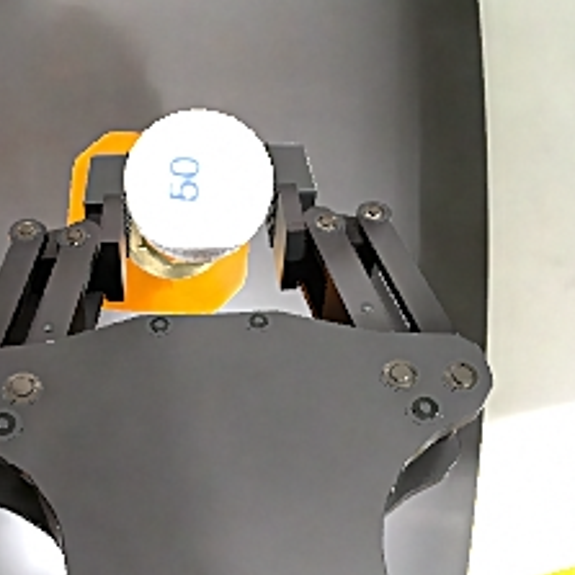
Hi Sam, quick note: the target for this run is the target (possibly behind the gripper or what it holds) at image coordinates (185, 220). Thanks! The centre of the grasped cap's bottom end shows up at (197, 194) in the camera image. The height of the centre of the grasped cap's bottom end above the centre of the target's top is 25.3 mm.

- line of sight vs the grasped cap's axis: 9°
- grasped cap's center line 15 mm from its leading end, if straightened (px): (208, 191)
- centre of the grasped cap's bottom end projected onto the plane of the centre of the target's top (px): (181, 199)
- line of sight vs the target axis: 9°

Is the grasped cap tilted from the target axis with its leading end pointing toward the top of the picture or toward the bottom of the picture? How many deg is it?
6° down

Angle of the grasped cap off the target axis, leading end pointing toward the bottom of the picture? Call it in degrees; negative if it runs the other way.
6

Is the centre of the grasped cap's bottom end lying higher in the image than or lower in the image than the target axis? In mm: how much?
5.7 mm higher

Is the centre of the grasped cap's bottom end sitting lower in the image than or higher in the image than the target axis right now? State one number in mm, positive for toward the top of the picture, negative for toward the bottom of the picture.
5.7
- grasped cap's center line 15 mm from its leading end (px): (198, 184)

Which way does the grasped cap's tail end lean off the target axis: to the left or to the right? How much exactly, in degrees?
9° left

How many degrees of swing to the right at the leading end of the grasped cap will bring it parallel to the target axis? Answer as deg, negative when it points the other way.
-9
